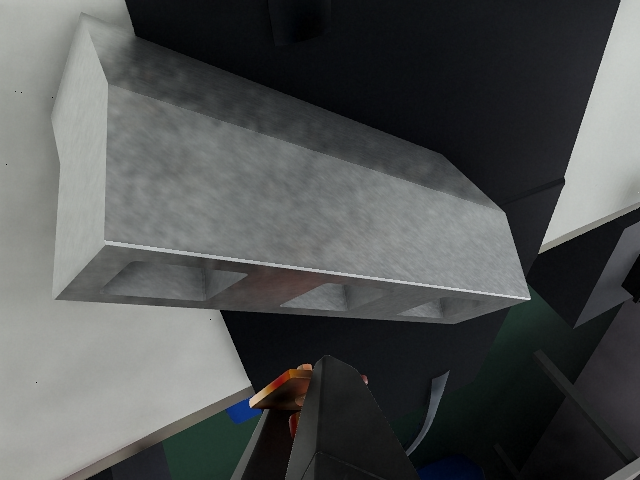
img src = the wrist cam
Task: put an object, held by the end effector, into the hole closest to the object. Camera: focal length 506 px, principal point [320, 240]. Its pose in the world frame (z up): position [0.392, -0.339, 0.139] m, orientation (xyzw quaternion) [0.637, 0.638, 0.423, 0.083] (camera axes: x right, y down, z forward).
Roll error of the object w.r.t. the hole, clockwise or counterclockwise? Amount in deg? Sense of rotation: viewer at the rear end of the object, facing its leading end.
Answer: 1° counterclockwise
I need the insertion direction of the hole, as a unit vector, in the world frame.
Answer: [-0.42, 0.20, -0.89]
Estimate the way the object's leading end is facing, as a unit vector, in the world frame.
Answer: [-0.19, 0.21, -0.96]
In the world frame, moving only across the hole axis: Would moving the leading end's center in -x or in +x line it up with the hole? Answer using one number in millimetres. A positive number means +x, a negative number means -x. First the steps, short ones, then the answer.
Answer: Move right ≈ 11.5 mm, along [-0.26, 0.91, 0.33]
Move away from the camera ≈ 0.1 mm, along [0.87, 0.37, -0.33]
x: 11.5 × -0.26 + 0.1 × 0.87 = -2.9 mm
Answer: -2.9
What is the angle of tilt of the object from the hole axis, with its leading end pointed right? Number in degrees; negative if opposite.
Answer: -4
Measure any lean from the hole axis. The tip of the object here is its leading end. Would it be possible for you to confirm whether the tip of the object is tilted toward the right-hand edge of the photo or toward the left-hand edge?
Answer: It is tilted toward the left-hand edge.
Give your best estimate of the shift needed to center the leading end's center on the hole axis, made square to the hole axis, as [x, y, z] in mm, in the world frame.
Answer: [-2.9, 10.4, 3.7]
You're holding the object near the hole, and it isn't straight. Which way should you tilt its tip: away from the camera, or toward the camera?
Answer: toward
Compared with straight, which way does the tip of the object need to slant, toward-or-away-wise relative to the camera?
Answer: Toward the camera
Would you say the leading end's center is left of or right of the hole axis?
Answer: Left
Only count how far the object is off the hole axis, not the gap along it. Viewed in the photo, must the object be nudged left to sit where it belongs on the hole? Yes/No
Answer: No
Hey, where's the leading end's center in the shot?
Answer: [304, 366]
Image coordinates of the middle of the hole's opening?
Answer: [337, 298]
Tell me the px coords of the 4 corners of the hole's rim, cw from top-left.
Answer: [277, 306], [326, 282], [396, 290], [346, 311]
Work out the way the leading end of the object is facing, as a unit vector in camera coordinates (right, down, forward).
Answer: [-0.20, -0.79, 0.57]
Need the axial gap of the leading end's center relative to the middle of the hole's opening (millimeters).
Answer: 17.2
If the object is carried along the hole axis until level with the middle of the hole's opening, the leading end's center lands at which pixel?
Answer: [296, 304]
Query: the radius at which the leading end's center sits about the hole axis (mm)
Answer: 11.5
